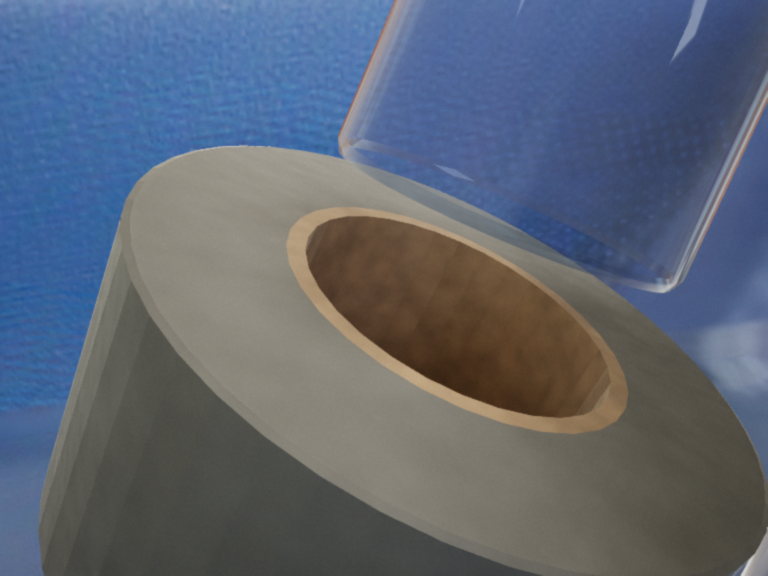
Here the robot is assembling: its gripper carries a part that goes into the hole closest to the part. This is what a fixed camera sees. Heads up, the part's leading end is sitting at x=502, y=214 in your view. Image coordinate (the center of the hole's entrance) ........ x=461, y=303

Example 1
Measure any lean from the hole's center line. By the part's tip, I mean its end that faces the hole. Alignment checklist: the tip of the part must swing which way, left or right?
left
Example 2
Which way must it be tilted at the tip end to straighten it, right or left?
left
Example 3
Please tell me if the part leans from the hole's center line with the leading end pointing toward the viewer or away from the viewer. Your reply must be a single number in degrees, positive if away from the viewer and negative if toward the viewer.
-10
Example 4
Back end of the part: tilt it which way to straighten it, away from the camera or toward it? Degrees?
Toward the camera, 10°
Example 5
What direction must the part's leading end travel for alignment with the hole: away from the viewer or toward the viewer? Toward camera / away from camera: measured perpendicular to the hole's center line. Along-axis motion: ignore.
Away
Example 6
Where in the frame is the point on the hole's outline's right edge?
x=610, y=383
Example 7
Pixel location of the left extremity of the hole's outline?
x=317, y=225
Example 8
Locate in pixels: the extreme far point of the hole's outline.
x=487, y=254
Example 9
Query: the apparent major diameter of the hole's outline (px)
338 px
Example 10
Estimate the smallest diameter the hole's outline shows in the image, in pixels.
136 px
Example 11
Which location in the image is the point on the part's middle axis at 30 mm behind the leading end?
x=577, y=46
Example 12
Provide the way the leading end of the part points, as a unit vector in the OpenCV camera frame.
[-0.37, 0.89, 0.26]
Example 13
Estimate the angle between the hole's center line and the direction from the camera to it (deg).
67 deg
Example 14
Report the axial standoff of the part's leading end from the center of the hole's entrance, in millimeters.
21.3 mm
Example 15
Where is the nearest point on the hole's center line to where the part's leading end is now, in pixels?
x=512, y=208
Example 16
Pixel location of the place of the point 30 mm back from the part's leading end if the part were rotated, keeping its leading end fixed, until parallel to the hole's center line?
x=591, y=51
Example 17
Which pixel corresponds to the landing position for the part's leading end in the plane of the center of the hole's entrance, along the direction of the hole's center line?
x=449, y=311
